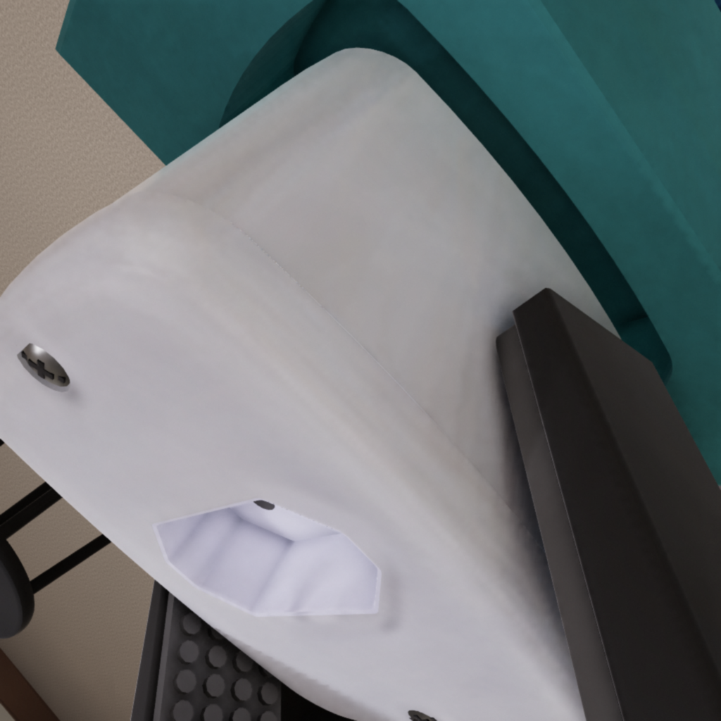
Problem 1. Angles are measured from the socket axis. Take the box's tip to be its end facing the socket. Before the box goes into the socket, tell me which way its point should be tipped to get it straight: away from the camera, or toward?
Toward
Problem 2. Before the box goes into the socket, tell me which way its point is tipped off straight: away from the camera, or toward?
Away
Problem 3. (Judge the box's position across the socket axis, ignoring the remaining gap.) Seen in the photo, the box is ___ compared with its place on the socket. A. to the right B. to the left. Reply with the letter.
A
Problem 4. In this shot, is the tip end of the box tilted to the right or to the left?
It's tilted to the left.
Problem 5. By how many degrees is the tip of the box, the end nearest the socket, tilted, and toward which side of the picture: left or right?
3° to the left
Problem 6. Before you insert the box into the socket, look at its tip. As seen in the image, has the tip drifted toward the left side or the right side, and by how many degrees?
The left side, 3 degrees
